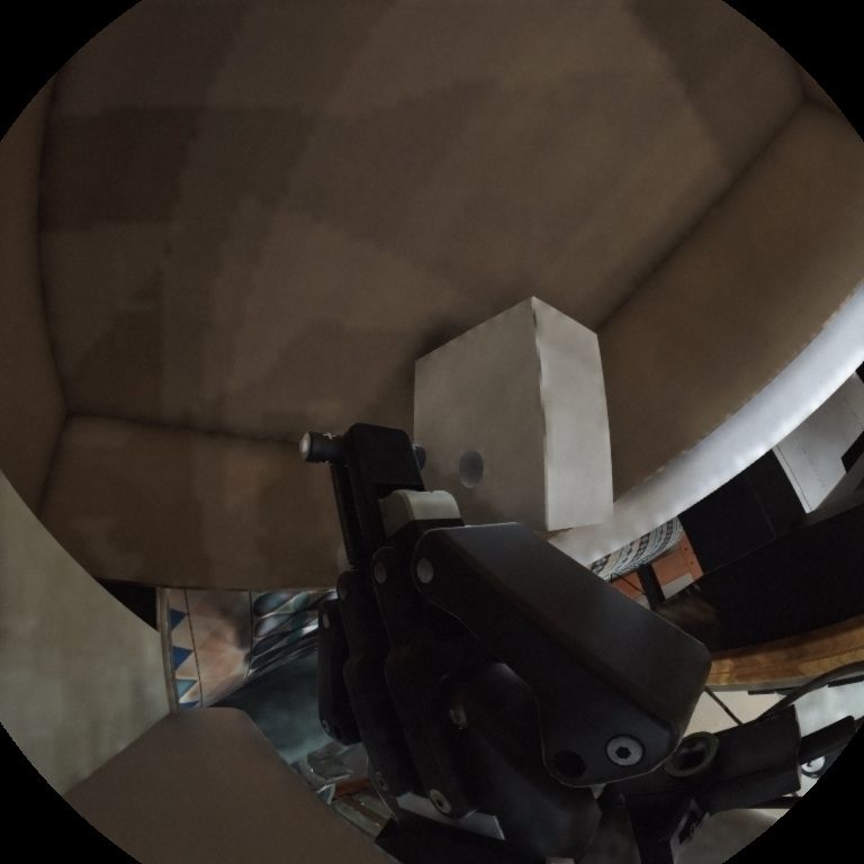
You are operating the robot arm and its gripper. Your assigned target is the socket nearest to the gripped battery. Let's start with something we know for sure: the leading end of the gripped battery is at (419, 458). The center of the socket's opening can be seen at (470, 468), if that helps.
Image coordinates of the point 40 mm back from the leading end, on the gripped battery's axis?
(312, 447)
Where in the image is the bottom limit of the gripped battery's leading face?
(417, 472)
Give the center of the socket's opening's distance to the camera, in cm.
12.5 cm
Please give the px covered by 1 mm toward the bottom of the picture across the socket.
2.9
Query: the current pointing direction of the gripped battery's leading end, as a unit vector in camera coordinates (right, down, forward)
[0.77, 0.13, 0.62]
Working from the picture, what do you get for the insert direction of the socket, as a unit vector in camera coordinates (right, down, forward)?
[0.82, 0.12, 0.56]
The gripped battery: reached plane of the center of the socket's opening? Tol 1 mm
no
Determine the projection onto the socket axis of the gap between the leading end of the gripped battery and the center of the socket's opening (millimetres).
13.2 mm
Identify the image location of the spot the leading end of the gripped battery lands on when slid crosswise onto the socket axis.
(439, 466)
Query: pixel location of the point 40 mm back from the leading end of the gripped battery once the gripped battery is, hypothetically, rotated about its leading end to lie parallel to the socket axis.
(309, 448)
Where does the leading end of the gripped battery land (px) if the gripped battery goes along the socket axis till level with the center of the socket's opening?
(448, 461)
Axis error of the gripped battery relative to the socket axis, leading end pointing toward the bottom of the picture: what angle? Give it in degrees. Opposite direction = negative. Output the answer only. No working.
0.5
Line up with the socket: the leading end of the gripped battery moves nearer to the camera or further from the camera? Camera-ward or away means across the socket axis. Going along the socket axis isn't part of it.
nearer
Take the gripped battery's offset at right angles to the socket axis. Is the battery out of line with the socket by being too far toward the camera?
No
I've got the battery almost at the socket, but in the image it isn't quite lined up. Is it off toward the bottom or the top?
top
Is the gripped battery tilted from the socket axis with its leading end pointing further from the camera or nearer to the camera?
further
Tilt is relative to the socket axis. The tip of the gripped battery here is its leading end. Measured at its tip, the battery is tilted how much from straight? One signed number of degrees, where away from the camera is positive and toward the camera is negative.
+4.5°
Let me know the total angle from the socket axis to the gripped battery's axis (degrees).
4.6°
